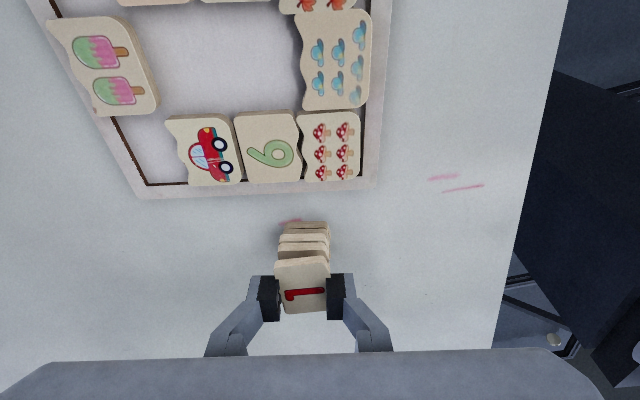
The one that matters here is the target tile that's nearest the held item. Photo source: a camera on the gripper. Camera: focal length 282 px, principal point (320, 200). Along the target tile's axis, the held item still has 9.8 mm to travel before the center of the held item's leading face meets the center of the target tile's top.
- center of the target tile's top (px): (304, 271)
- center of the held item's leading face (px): (305, 282)
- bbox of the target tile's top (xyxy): [277, 250, 329, 290]
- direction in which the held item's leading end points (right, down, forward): [-0.02, -0.50, 0.86]
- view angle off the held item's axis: 46 deg
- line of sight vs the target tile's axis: 52 deg
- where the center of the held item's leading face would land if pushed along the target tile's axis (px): (306, 267)
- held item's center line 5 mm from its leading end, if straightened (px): (305, 290)

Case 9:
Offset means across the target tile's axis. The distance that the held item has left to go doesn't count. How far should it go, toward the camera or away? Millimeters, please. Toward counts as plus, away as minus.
-3.6 mm

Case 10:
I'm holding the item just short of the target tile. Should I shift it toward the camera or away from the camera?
I should shift it away from the camera.

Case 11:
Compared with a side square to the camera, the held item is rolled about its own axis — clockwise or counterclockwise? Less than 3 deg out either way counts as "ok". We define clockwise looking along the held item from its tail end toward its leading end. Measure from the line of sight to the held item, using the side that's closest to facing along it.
counterclockwise

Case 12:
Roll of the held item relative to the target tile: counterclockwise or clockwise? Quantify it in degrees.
6 deg counterclockwise

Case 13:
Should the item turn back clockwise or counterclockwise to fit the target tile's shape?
clockwise

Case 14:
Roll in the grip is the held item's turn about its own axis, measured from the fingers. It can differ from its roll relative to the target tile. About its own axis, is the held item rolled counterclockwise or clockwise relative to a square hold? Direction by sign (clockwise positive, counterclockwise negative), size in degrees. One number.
-6

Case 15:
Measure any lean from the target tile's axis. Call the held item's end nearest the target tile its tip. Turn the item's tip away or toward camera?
toward

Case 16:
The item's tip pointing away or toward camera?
away

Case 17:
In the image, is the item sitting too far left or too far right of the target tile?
Right
